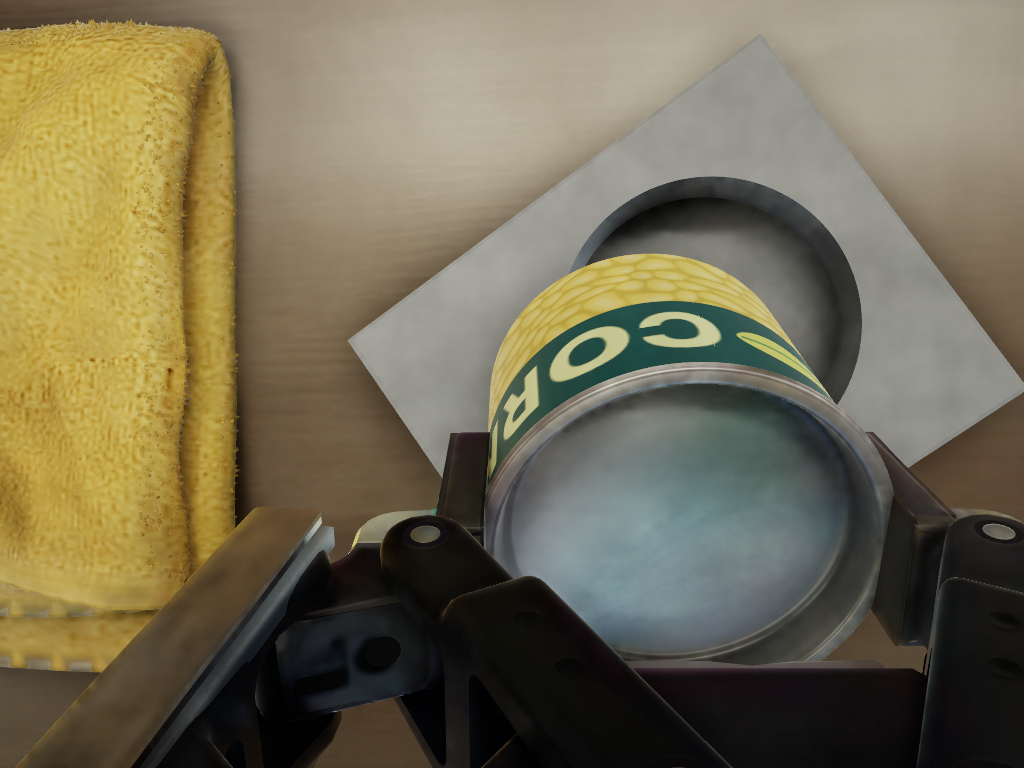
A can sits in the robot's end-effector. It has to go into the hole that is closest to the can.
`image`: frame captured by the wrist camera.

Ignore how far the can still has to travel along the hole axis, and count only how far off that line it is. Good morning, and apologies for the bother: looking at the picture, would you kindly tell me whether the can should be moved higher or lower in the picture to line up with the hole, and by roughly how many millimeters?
Higher, by 15.9 mm
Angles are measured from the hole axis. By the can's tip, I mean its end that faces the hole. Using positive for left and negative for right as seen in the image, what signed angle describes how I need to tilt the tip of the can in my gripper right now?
-7°
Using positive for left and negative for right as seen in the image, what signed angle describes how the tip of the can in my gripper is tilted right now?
7°
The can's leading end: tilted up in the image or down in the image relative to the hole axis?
up
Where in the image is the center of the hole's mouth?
(706, 325)
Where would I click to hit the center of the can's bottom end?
(639, 396)
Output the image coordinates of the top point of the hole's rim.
(707, 176)
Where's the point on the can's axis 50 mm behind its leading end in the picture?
(678, 534)
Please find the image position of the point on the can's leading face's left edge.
(490, 404)
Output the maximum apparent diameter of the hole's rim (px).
303 px
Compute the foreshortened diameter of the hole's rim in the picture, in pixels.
295 px
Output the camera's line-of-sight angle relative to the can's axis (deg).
28 degrees
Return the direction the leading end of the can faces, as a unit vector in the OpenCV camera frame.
[0.00, -0.44, 0.90]
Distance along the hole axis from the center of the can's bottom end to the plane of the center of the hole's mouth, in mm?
Can't tell exactly from nearly end-on: roughly 12 to 34 mm. A side view would help.
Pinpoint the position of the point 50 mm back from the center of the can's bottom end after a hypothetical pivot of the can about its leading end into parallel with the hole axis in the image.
(638, 404)
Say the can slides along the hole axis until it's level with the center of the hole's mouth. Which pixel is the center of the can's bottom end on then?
(639, 394)
